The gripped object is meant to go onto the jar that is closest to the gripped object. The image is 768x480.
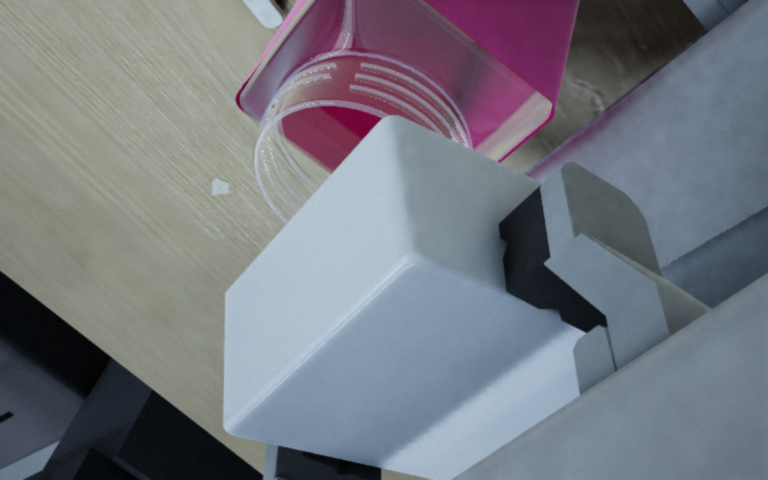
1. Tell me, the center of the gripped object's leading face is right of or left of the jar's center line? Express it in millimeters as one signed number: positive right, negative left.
18
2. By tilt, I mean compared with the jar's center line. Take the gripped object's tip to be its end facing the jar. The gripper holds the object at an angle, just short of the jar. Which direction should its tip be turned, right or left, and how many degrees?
Right, 22 degrees
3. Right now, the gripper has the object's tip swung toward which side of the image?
Left
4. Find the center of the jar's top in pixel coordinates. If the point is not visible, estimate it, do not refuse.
(351,188)
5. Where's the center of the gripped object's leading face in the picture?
(420,258)
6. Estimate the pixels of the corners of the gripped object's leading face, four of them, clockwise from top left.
(388,108), (625,220), (442,364), (220,296)
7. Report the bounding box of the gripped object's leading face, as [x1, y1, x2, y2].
[220, 108, 625, 364]
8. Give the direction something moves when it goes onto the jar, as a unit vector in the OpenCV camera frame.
[0.26, -0.68, 0.68]
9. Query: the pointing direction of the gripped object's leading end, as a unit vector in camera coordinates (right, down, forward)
[-0.11, -0.76, 0.64]
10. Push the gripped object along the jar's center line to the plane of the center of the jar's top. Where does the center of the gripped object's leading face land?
(437,205)
